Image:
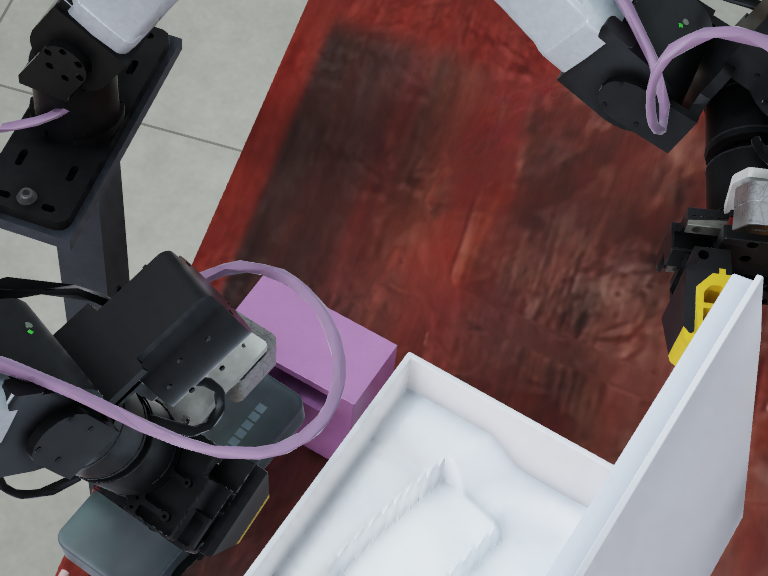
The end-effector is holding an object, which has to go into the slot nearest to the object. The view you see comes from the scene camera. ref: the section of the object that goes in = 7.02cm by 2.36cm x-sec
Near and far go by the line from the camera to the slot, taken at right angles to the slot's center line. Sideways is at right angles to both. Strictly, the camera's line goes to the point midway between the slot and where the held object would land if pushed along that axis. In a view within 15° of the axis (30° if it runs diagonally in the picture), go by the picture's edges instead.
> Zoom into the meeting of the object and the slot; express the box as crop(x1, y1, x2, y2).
crop(0, 226, 350, 576)
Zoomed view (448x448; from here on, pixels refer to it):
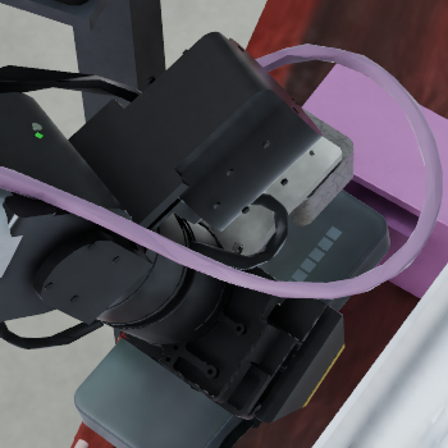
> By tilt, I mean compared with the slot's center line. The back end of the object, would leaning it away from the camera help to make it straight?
No
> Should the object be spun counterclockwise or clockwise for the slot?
Clockwise
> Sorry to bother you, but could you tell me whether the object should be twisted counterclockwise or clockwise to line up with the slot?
Clockwise
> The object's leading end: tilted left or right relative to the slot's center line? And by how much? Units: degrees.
Right, 3°
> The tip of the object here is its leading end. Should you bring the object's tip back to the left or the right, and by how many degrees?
The left, 3°
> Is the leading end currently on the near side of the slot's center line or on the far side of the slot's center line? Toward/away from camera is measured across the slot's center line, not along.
Near side
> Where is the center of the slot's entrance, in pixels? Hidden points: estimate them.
(362, 198)
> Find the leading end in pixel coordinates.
(340, 195)
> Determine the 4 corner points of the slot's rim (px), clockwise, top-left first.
(303, 152), (422, 218), (420, 243), (303, 178)
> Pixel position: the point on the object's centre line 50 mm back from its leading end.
(278, 268)
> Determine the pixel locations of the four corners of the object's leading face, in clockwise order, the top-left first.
(290, 153), (388, 217), (391, 237), (295, 174)
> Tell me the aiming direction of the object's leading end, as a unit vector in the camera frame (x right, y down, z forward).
[0.59, -0.71, 0.39]
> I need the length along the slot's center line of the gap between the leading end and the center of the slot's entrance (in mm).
7 mm
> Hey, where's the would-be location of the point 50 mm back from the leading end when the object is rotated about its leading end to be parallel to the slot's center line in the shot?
(285, 268)
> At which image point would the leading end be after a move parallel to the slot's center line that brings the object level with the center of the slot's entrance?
(348, 185)
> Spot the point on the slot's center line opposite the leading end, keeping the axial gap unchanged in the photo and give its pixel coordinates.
(354, 208)
